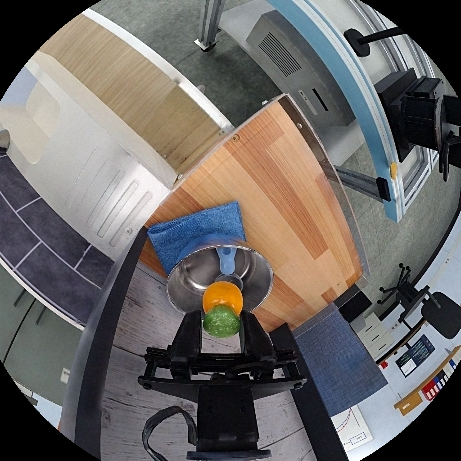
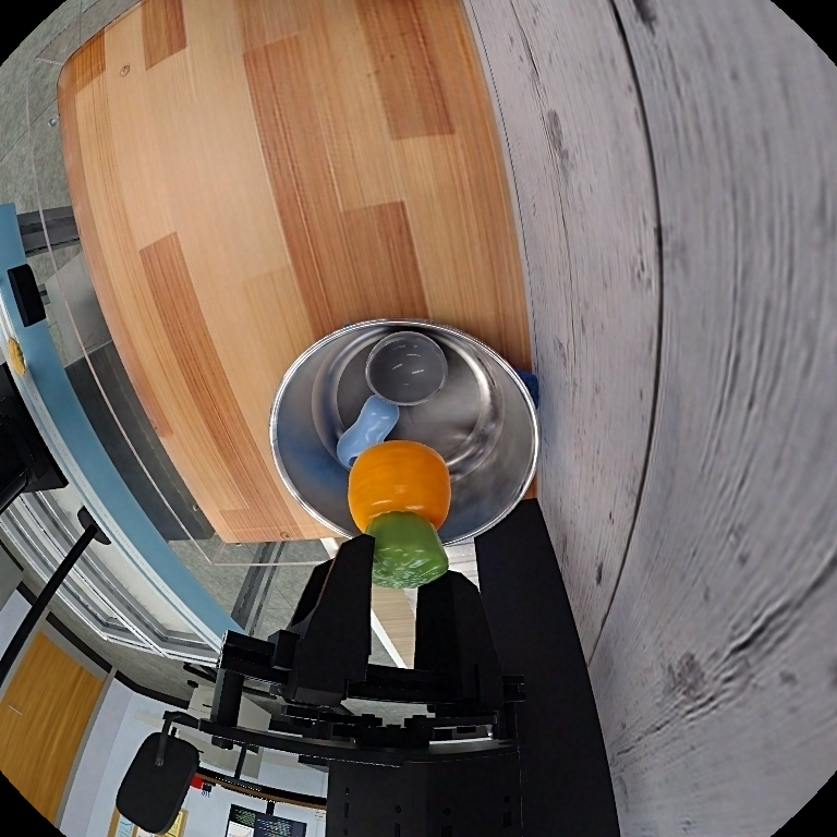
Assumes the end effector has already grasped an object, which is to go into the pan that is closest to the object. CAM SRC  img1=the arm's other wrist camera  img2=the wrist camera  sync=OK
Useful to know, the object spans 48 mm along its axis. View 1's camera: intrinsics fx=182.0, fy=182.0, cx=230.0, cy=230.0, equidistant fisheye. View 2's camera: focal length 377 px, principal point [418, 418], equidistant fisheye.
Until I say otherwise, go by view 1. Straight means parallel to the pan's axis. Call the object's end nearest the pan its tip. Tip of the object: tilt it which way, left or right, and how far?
8° to the left

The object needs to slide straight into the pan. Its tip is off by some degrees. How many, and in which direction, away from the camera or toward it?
11 degrees, away from the camera.

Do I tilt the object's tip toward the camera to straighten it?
Yes.
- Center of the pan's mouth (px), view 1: [222, 291]
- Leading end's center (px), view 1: [222, 294]
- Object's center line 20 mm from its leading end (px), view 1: [222, 307]
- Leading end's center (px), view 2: [399, 467]
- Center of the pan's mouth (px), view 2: [401, 457]
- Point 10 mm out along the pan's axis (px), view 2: [399, 472]
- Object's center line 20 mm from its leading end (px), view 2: [399, 509]
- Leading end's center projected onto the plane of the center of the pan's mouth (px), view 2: [400, 459]
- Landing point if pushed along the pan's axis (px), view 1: [222, 290]
